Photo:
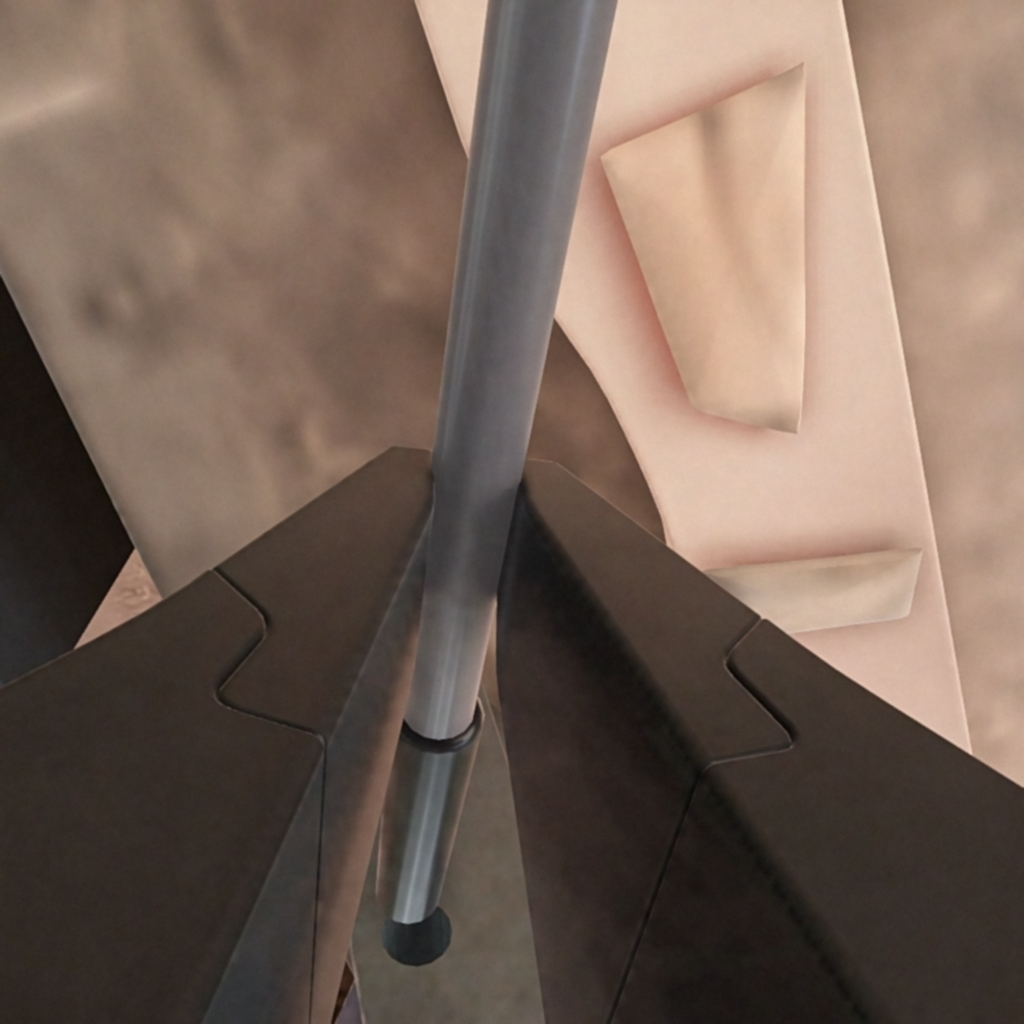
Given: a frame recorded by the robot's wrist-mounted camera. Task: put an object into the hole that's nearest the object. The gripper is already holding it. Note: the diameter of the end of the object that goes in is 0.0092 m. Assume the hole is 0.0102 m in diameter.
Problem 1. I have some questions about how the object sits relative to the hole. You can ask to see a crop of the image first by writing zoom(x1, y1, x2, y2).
zoom(240, 614, 650, 1024)
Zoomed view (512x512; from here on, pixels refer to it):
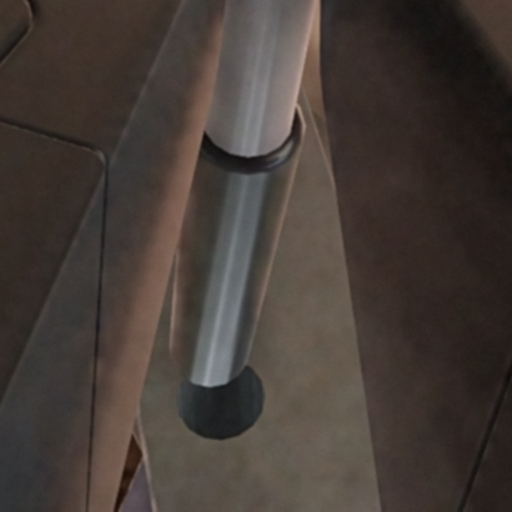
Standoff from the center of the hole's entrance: 20.1 mm
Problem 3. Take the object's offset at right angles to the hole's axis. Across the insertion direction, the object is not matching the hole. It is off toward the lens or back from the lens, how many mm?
Toward the lens, 6.1 mm.
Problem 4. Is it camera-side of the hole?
Yes.
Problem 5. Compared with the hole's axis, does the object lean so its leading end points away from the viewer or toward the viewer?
Away
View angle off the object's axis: 26°
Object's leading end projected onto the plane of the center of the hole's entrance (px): (216, 448)
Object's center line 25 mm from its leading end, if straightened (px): (197, 210)
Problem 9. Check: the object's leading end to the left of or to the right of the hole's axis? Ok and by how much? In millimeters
Left, 1.0 mm
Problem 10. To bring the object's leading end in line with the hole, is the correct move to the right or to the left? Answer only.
Right
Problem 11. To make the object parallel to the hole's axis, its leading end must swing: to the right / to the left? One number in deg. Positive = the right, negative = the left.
6
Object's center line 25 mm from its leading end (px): (228, 231)
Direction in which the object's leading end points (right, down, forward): [-0.14, 0.69, 0.71]
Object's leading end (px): (208, 354)
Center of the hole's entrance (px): (220, 398)
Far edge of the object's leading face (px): (206, 316)
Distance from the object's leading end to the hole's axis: 6.2 mm
